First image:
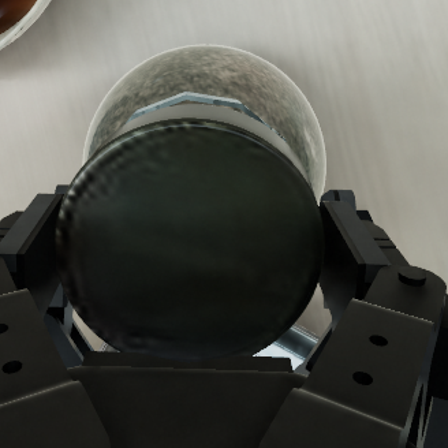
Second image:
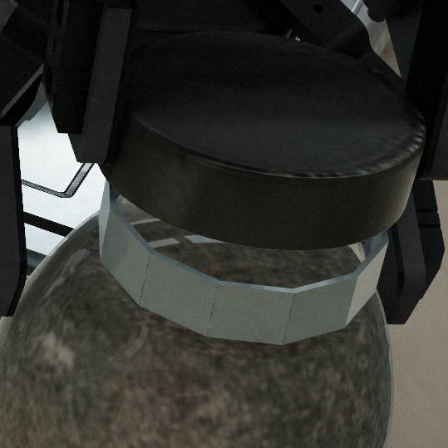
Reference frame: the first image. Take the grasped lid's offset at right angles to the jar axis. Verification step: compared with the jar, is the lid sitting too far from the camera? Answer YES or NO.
YES
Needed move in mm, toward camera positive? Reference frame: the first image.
4.2 mm
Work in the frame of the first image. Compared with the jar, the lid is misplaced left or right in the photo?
Left
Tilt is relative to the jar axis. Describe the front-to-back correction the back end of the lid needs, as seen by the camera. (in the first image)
Leaning toward the camera
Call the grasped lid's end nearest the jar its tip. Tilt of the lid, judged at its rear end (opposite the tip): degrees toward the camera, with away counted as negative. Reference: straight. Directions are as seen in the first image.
-8°
